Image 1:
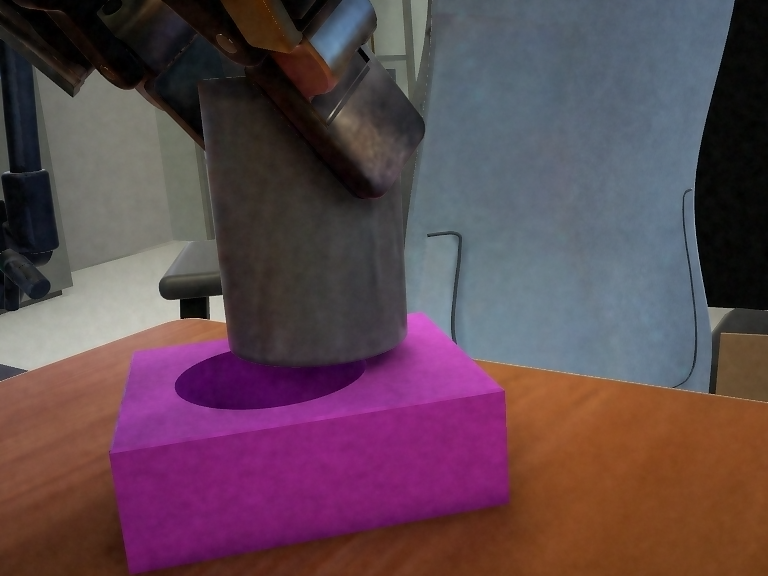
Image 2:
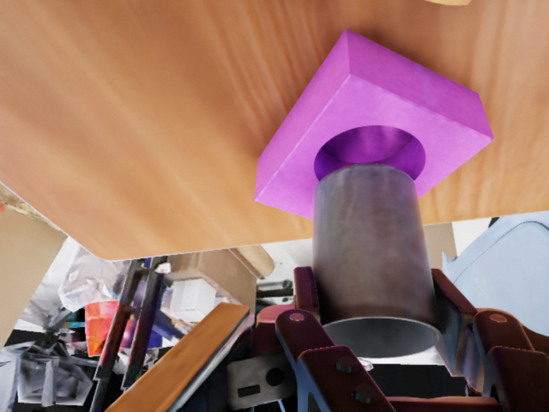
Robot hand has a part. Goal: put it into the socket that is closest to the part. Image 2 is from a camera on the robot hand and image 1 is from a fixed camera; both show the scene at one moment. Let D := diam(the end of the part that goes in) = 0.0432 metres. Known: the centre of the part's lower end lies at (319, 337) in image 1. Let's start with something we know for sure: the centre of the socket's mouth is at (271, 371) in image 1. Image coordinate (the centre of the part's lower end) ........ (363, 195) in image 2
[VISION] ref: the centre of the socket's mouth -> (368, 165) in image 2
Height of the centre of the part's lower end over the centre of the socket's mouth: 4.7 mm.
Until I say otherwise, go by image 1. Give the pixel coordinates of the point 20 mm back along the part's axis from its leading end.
(312, 256)
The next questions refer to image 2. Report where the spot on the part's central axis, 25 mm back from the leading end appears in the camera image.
(367, 247)
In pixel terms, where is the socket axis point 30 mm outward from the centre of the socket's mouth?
(374, 227)
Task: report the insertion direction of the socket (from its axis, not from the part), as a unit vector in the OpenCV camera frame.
[0.05, -0.81, 0.59]
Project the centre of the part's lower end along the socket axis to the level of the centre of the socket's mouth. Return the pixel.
(363, 186)
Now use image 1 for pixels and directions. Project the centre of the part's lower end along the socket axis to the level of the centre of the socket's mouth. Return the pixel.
(320, 356)
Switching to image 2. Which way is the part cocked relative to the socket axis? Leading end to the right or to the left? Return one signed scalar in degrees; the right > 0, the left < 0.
1
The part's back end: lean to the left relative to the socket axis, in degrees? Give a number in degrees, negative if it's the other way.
1
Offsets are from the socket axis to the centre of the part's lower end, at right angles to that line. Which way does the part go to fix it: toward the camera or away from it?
Toward the camera, 13.5 mm.
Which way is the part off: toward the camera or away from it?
Away from the camera, 13.5 mm.
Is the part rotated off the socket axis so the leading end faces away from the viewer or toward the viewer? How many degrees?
1 deg toward
